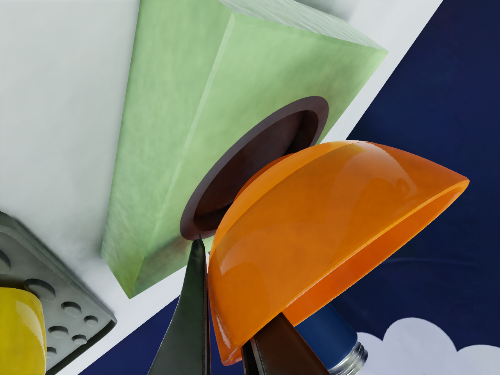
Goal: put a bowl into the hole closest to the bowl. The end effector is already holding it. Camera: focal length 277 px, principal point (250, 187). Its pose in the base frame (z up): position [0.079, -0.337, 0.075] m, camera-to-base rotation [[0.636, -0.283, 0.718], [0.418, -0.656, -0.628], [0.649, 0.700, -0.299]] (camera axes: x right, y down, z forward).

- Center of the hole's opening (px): (259, 176)
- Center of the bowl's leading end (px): (274, 191)
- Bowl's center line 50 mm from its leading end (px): (339, 272)
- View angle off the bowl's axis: 64 deg
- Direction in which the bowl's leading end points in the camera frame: [-0.52, -0.70, 0.49]
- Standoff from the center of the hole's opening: 9.8 mm
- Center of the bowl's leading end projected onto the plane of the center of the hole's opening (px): (262, 178)

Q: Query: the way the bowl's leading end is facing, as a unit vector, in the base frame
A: [0.22, -0.07, -0.97]

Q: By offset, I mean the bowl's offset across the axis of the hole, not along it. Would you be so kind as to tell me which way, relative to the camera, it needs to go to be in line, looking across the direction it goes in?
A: Toward the camera

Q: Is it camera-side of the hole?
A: No.

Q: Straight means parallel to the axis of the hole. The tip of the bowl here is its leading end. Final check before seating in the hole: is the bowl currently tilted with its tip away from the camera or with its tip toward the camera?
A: It is tilted with its tip 12° away from the camera.

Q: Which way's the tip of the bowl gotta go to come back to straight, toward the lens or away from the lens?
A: Toward

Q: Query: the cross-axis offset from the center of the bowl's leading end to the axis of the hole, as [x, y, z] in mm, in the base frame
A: [-3.5, 2.2, 0.0]

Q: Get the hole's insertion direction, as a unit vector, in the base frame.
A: [0.00, 0.00, -1.00]

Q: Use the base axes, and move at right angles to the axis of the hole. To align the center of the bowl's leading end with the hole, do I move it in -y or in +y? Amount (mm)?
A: +y, 2.2 mm

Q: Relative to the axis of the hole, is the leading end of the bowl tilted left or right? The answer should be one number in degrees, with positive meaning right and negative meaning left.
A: 5
